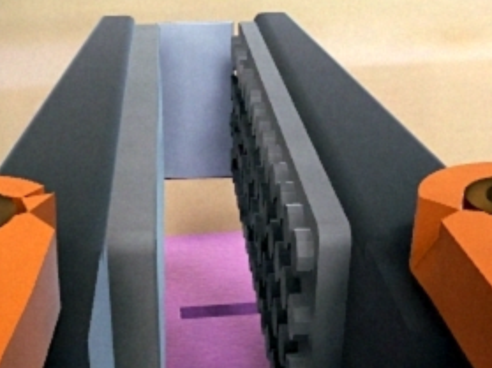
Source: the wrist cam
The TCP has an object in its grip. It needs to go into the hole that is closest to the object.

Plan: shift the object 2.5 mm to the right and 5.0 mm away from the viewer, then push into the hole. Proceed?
No. Tilt the object's back end 3° to the left, pivoting on its leading end. Turn it 3° clockwise, as seen from its back end. Then make that move, and guide it straight in.
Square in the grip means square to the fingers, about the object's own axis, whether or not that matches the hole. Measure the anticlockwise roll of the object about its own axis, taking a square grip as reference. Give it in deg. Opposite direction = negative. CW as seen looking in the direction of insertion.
+1
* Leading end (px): (196, 177)
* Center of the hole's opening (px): (224, 310)
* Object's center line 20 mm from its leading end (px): (194, 22)
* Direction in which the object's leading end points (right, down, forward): [0.02, 0.97, 0.24]
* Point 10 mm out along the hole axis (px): (219, 243)
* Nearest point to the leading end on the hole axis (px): (215, 171)
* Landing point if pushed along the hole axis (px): (207, 321)
